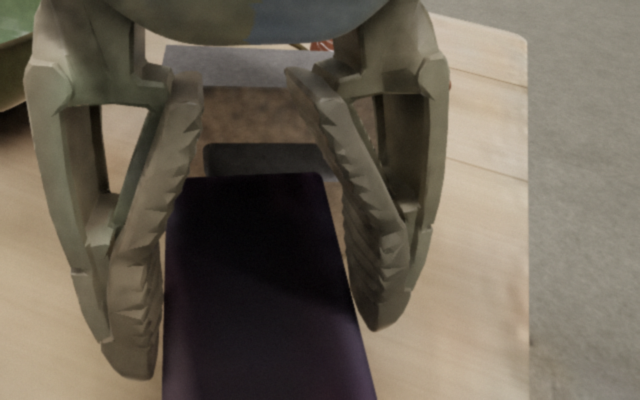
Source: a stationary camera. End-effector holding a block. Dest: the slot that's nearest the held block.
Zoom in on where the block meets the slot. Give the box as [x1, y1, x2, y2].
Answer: [50, 20, 430, 400]
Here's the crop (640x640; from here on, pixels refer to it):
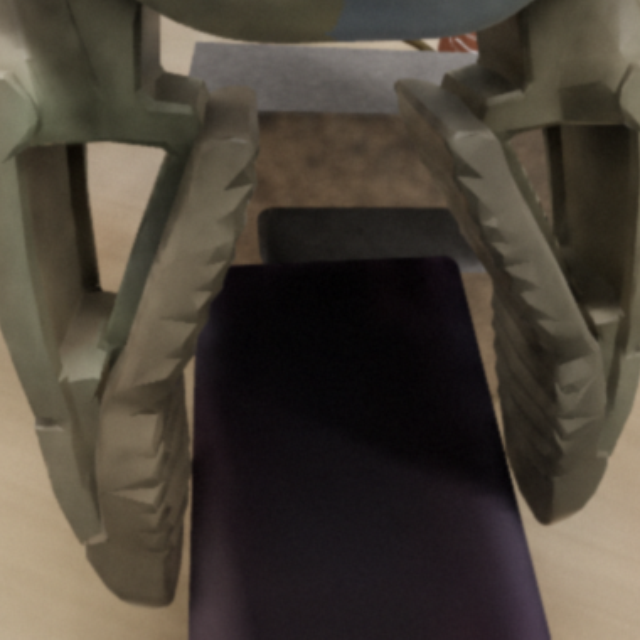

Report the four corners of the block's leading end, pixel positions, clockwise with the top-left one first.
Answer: [199, 261], [454, 251], [444, 300], [208, 313]

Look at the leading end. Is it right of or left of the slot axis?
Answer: left

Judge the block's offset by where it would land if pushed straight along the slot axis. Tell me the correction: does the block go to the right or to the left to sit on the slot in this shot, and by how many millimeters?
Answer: To the right, 14.2 millimeters

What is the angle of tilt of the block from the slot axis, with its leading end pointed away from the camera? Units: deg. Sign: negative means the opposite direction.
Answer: -8.8

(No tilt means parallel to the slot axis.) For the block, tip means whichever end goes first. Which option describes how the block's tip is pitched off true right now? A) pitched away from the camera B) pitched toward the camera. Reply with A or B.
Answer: B

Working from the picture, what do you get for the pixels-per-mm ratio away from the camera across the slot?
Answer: 3.0

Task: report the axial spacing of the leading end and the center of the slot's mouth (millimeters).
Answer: 12.4 mm

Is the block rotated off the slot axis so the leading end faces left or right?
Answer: left

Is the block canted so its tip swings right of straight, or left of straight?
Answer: Left

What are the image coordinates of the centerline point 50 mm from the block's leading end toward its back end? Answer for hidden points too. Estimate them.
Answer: [351, 463]

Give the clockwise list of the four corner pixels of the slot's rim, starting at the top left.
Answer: [255, 207], [506, 207], [494, 272], [261, 276]

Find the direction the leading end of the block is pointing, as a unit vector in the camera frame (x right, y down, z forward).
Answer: [-0.18, -0.78, 0.59]

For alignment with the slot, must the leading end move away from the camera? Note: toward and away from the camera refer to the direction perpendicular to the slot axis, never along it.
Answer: no

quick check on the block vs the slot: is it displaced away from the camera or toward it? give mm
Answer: away from the camera, 1.4 mm

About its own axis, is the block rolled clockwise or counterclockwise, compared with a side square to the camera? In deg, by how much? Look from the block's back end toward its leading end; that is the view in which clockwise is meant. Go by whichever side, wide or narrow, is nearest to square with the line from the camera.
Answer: clockwise, 5.1°

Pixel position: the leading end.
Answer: [331, 282]

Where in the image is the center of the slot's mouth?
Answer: [383, 242]

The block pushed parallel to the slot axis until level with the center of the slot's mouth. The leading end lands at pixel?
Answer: [329, 251]
